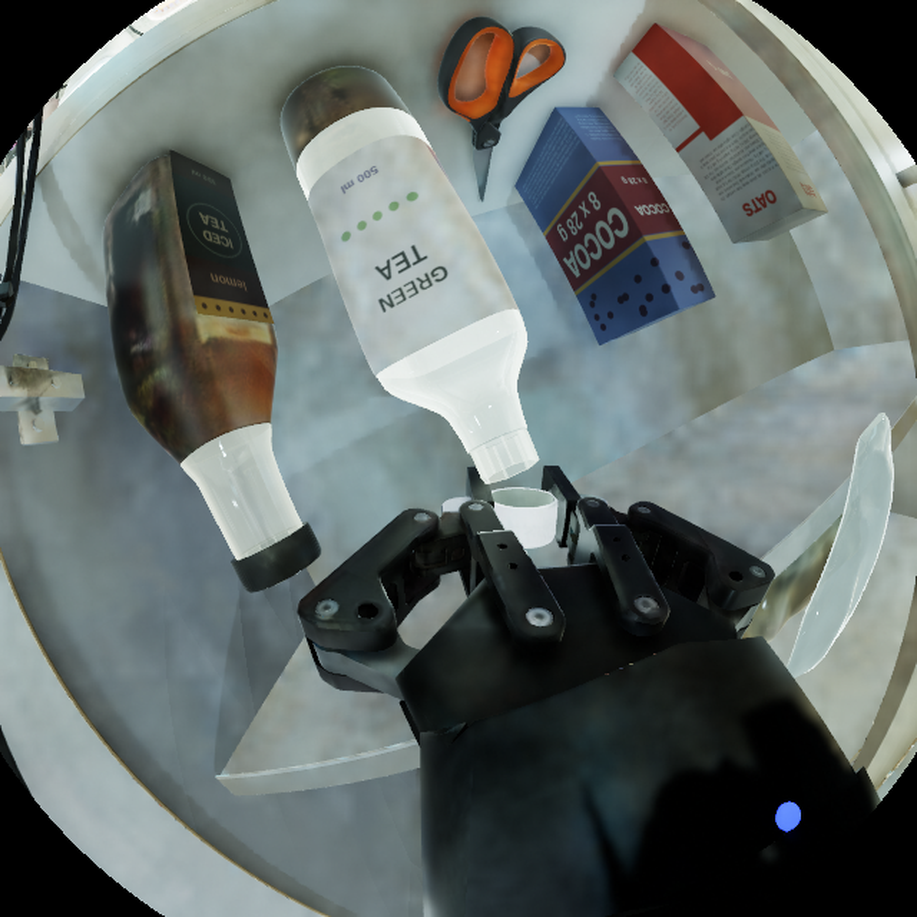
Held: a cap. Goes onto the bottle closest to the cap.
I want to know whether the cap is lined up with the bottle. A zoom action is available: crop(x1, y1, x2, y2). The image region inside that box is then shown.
crop(460, 400, 610, 550)
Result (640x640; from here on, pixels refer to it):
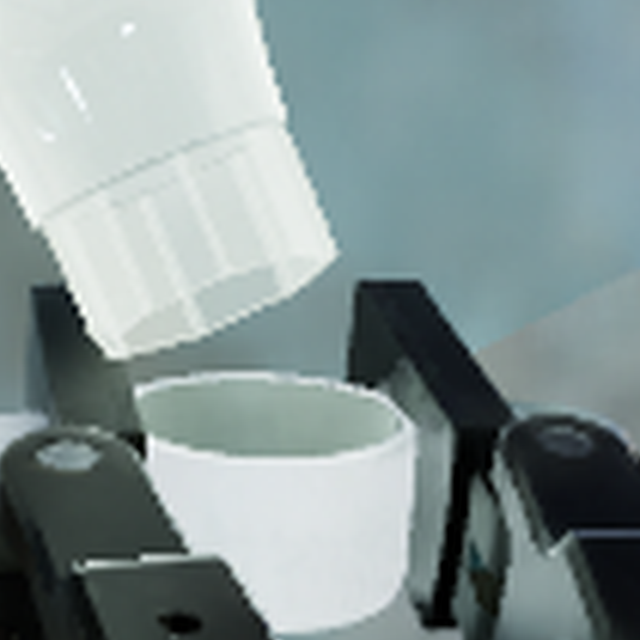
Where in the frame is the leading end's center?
(262,415)
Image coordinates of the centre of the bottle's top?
(215,302)
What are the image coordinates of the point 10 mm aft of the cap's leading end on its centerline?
(257,512)
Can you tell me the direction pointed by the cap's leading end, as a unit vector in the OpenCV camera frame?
[0.00, -0.98, -0.19]
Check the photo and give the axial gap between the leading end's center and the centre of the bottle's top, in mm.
12.0
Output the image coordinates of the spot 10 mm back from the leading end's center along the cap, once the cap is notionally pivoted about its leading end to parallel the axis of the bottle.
(299,505)
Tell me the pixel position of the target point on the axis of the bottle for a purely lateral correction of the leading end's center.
(262,414)
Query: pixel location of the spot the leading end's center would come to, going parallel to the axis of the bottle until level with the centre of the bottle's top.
(215,302)
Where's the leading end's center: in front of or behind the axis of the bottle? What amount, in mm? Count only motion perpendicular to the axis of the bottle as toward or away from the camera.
Hard to tell from this view: probably between 7.0 mm in front and 6.0 mm behind. A closer look or another angle would help.
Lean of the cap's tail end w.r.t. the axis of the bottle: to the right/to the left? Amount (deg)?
23.9° left
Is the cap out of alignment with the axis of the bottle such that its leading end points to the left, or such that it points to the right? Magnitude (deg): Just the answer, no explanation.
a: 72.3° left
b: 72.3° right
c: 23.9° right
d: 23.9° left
c
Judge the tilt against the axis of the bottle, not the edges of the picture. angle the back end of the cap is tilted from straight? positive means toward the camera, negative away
-3.2°
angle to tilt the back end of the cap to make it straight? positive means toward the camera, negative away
+3.2°
